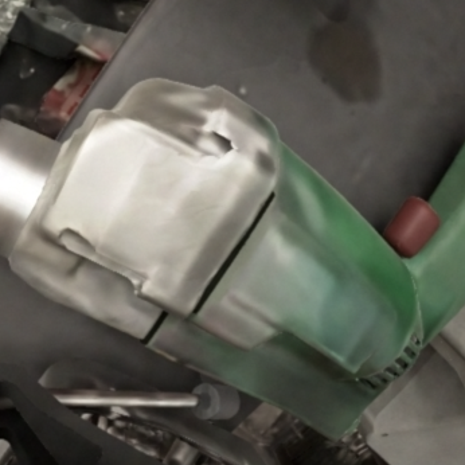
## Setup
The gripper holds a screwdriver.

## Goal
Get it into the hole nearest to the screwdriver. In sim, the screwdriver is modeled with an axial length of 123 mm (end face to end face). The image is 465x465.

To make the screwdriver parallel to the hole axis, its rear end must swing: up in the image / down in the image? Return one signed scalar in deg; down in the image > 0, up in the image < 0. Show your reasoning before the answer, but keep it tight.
Leading end at (198, 400)
50 mm back along its center line: (90, 397)
If it were straight, that would be at (119, 395)
The difference has a component of 3.0 px down in the image
At about 2.91 px/mm, that's 3.0 / 2.91 = 1.0 mm
Its rear end leans asin(1.0 / 50) = 1° that way, so its leading end points up in the image
Answer: -1
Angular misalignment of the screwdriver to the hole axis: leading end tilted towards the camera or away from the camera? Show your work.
Leading end at (198, 400)
50 mm back along its center line: (90, 397)
If it were straight, that would be at (119, 395)
The difference has a component of 35.3 px away from the camera
At about 2.07 px/mm, that's 35.3 / 2.07 = 17.1 mm
Its rear end leans asin(17.1 / 50) = 20° that way, so its leading end points towards the camera
Answer: towards
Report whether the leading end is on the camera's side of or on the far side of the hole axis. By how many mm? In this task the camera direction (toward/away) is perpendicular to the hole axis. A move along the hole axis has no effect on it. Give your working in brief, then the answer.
Leading end at (198, 400), hole at (204, 401)
Gap along the axis ≈ 4.0 mm
Pushed straight in, it lands at (203, 400)
Its miss has a component of 0.8 px away from the camera
Scale that way ≈ 1.98 px/mm
Offset = 0.8 / 1.98 = 0.4 mm
Answer: 0.4 mm to the far side
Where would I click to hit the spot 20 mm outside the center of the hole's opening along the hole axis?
(178, 400)
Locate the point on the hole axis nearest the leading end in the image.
(199, 401)
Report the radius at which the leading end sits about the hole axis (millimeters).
0.6
